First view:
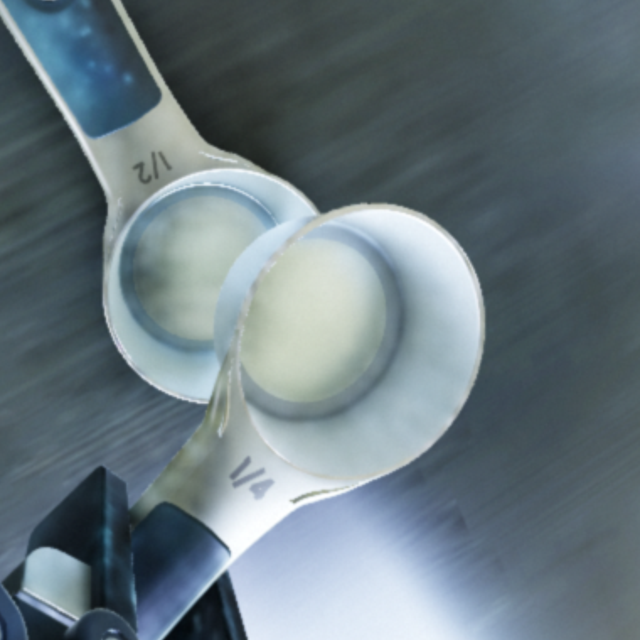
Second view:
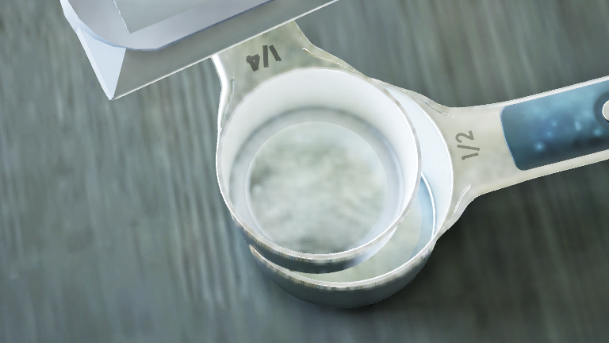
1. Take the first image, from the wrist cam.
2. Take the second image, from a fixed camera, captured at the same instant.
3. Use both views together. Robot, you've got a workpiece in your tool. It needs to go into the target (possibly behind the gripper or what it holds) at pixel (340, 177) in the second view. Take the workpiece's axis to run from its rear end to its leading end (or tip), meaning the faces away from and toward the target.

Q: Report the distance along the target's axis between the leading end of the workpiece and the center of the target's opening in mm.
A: 25.9 mm
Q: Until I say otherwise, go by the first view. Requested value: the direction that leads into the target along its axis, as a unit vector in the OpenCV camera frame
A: [-0.23, -0.22, 0.95]
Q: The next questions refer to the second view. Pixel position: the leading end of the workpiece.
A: (316, 189)
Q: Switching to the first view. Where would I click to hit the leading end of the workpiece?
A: (312, 321)
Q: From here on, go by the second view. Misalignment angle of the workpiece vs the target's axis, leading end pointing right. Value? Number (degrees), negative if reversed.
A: -3
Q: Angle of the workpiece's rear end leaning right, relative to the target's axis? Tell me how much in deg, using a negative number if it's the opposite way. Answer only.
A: 3
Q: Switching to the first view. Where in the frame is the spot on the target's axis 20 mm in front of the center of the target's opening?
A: (246, 308)
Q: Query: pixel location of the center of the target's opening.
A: (228, 291)
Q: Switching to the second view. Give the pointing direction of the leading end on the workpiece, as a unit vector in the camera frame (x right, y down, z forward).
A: [-0.02, 0.33, 0.94]
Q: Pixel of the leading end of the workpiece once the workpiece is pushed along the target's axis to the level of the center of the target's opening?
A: (318, 220)
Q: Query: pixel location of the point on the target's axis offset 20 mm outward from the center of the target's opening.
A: (340, 151)
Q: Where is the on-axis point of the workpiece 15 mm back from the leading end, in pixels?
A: (317, 172)
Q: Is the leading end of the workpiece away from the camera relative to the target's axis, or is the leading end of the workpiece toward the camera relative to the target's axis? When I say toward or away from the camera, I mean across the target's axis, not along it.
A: Toward
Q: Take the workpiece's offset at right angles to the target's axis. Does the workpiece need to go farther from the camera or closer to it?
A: Farther from the camera, by 14.4 mm.
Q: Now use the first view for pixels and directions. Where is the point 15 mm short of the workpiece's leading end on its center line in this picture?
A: (342, 336)
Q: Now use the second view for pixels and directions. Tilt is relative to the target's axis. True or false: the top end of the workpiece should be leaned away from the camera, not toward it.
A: True
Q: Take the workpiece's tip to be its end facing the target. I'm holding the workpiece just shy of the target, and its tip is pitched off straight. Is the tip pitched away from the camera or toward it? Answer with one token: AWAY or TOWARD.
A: AWAY
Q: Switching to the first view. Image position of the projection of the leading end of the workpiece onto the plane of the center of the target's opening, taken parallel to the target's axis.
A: (278, 297)
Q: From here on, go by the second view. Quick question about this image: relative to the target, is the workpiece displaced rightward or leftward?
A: It's displaced leftward.
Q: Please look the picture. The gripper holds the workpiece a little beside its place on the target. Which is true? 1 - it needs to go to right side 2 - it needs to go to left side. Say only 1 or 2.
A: 1
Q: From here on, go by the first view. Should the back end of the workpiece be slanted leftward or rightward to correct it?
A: It should be slanted leftward.
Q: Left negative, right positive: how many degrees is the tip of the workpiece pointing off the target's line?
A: -3°
